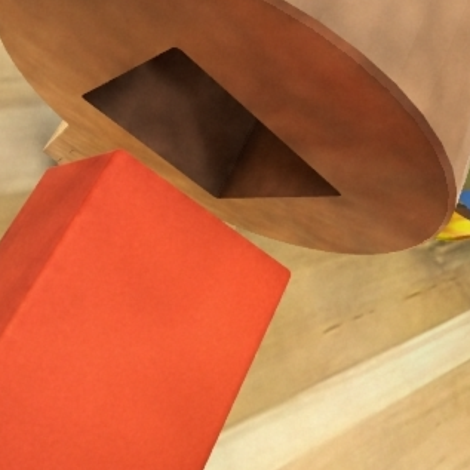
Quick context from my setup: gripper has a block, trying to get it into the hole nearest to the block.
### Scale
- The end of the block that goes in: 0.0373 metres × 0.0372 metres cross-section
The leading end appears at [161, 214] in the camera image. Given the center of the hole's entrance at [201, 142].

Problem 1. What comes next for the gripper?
It's lined up and straight, so push it straight in.
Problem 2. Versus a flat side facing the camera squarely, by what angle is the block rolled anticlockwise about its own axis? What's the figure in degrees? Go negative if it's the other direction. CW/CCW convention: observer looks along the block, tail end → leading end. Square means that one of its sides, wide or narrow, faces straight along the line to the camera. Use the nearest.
-23.7
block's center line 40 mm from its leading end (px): [43, 429]
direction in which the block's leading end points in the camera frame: [0.45, -0.84, 0.30]
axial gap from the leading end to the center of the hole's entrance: 16 mm
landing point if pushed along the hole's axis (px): [200, 143]
